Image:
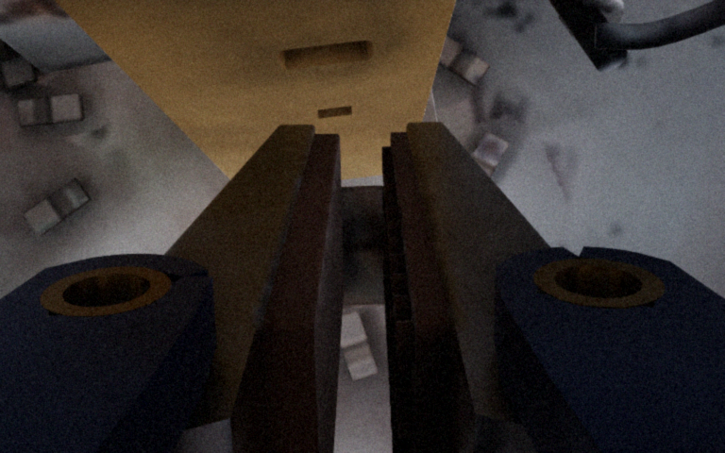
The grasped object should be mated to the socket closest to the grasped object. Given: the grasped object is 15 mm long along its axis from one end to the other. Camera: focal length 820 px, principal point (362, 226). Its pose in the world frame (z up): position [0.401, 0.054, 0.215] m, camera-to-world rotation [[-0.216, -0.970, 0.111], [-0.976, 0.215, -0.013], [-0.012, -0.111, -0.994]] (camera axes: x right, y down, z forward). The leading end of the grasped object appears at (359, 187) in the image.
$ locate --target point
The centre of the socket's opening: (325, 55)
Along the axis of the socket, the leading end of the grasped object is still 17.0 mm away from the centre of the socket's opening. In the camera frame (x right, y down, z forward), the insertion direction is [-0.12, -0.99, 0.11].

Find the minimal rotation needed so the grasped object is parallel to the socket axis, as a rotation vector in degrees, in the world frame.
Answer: [0, -1, 5]
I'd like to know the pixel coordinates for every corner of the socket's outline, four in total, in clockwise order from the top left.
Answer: (274, 51), (374, 38), (373, 59), (280, 70)
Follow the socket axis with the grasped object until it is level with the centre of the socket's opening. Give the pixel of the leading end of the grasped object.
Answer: (343, 60)
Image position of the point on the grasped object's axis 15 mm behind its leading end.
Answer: (364, 303)
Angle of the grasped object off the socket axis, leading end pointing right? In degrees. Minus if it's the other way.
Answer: 5
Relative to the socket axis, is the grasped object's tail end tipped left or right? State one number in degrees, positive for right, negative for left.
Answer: -5
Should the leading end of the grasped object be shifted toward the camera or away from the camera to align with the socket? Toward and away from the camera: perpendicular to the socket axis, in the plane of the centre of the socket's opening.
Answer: toward
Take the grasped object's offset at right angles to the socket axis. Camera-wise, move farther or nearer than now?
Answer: Nearer
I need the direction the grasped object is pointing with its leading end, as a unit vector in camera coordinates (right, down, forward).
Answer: [-0.04, -0.99, 0.13]
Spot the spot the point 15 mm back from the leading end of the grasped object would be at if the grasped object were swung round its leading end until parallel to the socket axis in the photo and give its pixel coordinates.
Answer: (374, 302)
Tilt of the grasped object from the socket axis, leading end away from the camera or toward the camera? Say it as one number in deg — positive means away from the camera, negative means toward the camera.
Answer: 1
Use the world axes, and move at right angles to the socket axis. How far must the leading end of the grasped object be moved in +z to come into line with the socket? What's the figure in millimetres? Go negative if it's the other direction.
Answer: 3.0
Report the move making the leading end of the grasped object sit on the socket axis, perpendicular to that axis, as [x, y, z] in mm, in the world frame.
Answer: [0.2, 2.2, 3.0]
